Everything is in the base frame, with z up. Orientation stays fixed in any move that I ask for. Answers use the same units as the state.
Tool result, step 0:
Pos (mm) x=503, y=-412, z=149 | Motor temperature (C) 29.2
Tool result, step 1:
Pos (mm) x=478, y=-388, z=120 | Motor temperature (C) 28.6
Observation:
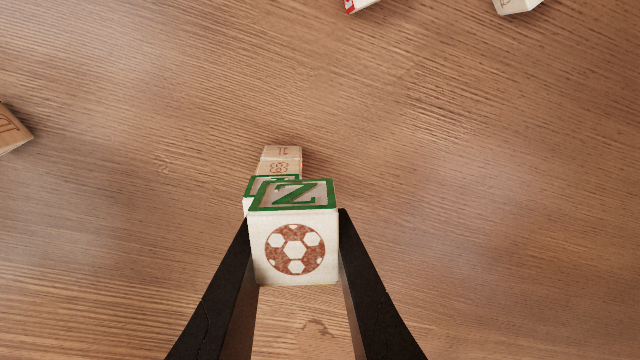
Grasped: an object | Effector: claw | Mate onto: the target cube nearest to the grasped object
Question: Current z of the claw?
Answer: 120

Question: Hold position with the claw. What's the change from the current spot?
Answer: x=0, y=0, z=0

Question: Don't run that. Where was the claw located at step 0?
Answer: x=503, y=-412, z=149
